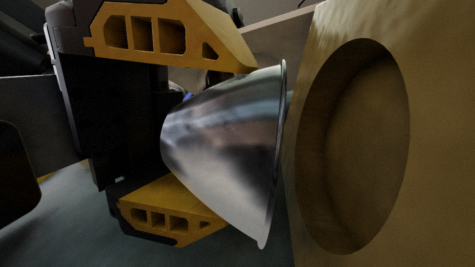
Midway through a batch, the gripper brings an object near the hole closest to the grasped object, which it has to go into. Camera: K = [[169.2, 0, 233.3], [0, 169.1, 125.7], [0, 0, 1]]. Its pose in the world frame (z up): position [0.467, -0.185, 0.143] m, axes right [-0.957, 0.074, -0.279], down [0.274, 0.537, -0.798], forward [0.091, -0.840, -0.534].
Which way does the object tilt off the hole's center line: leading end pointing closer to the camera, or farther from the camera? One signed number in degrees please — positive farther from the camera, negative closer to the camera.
-4
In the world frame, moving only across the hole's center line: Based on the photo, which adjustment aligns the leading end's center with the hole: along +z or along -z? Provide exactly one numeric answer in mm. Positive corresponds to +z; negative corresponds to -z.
7.9
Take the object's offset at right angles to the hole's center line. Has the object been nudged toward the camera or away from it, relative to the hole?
Away from it
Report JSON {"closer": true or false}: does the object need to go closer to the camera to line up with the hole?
{"closer": true}
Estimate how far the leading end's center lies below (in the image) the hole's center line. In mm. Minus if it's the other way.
6.5
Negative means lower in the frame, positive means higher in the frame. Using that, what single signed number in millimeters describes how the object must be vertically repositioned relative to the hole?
+6.5 mm
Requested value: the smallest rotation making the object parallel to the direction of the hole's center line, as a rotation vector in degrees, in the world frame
[-2, -3, 2]
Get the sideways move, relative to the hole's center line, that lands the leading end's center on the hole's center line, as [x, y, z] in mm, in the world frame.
[-2.8, 0.6, 7.9]
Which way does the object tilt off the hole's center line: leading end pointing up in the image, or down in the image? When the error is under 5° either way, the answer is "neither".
neither
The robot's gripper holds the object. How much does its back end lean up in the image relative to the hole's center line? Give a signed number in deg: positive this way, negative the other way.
-1
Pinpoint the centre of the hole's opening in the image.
[322, 141]
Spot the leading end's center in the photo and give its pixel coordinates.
[270, 148]
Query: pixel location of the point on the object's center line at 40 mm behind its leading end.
[188, 136]
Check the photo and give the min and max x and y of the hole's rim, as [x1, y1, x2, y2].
[294, 38, 409, 254]
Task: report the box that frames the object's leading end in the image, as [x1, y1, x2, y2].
[260, 59, 287, 248]
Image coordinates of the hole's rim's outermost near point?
[409, 145]
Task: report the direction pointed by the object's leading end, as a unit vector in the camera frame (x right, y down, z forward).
[0.98, 0.12, -0.16]
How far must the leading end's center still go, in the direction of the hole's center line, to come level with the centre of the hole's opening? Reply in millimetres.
19.5 mm
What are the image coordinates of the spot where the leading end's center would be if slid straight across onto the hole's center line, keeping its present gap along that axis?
[274, 134]
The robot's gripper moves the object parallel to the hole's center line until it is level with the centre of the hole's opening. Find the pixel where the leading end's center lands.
[315, 155]
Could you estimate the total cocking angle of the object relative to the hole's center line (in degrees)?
4°
